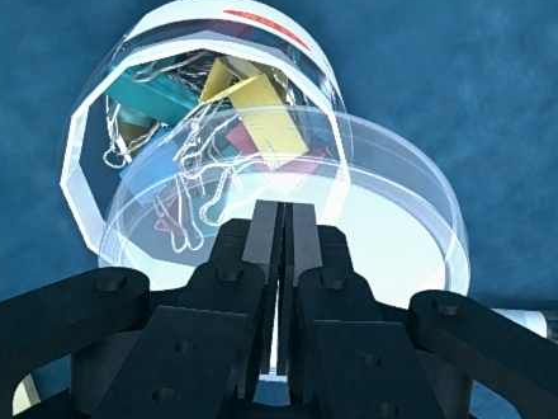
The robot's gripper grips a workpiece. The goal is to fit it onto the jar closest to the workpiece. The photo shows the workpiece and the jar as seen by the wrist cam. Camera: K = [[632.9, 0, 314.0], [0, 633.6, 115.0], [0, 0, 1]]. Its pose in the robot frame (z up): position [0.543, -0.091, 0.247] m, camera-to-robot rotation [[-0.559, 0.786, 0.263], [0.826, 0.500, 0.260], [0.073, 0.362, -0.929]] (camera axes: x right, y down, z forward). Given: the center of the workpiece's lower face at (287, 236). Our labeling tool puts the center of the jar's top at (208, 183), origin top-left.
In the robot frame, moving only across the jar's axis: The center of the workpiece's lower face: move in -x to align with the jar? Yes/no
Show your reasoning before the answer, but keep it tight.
Move right ≈ -25.5 mm, along [-0.49, 0.87, 0.00]
Move away from the camera ≈ -4.4 mm, along [0.87, 0.49, 0.00]
x: -25.5 × -0.49 + -4.4 × 0.87 = 8.7 mm
Answer: no
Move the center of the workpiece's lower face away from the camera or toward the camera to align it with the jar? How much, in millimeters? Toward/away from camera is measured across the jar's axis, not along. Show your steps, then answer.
Leading end at (287, 236), jar at (208, 183)
Gap along the axis ≈ 23.5 mm
Pushed straight on, it lands at (285, 198)
Its miss has a component of 12.0 px away from the camera
Scale that way ≈ 2.72 px/mm
Offset = 12.0 / 2.72 = 4.4 mm
Answer: toward, 4.4 mm
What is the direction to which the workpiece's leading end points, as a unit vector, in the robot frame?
[-0.31, -0.10, -0.95]
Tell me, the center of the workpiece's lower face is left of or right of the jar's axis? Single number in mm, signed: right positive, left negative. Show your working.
Leading end at (287, 236), jar at (208, 183)
Gap along the axis ≈ 23.5 mm
Pushed straight on, it lands at (285, 198)
Its miss has a component of 78.2 px right
Scale that way ≈ 3.07 px/mm
Offset = 78.2 / 3.07 = 25.5 mm
Answer: 25.5
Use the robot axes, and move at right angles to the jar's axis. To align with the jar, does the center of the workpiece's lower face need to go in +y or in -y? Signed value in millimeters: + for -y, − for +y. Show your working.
Move right ≈ -25.5 mm, along [-0.49, 0.87, 0.00]
Move away from the camera ≈ -4.4 mm, along [0.87, 0.49, 0.00]
y: -25.5 × 0.87 + -4.4 × 0.49 = -24.3 mm
Answer: 24.3
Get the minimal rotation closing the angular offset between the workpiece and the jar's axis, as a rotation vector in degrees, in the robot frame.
[6, -18, 0]
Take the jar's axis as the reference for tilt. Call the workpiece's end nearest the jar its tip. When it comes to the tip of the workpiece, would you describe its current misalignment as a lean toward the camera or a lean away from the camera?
Toward
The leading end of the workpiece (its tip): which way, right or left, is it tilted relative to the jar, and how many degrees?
Right, 4°
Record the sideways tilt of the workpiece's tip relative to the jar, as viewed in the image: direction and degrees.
Right, 4°
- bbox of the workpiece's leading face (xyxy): [115, 103, 461, 331]
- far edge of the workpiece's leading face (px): (279, 331)
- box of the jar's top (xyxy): [64, 47, 347, 298]
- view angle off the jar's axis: 28°
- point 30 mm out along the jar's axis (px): (199, 232)
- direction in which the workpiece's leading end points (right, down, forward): [0.02, -0.64, 0.77]
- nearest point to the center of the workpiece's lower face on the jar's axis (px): (201, 220)
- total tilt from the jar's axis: 19°
